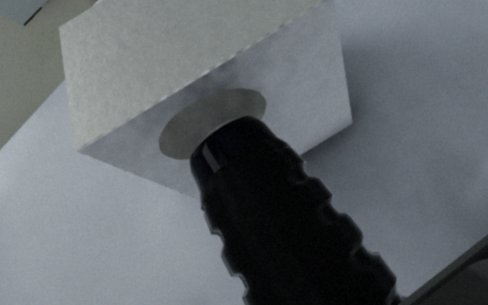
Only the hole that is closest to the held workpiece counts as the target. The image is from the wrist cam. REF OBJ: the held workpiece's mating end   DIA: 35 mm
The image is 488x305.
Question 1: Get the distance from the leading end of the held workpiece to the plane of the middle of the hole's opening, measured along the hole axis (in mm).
5 mm
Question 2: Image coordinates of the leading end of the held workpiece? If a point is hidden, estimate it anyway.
(219,134)
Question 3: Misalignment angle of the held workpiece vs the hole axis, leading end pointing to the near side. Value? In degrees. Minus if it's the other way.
7
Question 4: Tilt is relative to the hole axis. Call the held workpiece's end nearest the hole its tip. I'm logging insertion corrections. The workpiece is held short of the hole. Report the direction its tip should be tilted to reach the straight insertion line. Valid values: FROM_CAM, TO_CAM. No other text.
FROM_CAM
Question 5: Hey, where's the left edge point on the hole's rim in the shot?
(161,152)
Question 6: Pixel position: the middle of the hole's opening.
(215,126)
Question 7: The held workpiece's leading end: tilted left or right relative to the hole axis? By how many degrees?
left, 8 degrees
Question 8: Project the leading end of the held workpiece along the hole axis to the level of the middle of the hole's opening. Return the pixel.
(214,121)
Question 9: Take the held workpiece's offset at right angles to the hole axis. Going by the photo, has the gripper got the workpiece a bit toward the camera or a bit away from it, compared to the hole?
A bit toward the camera, 4 mm.
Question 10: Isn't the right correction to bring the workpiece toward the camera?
No
